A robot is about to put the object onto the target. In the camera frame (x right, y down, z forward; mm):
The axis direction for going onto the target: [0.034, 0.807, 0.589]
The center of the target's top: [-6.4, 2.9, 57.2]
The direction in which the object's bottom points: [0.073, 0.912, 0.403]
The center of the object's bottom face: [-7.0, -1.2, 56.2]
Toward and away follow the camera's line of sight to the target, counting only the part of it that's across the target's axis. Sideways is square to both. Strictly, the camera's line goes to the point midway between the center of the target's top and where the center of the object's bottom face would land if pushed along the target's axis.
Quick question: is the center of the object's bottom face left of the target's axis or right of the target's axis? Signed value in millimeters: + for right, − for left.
-0.1

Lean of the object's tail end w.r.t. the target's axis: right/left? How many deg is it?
0°

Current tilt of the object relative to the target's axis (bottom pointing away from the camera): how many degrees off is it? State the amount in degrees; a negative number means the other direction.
-12

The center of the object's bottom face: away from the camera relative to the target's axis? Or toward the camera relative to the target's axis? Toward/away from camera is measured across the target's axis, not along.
away
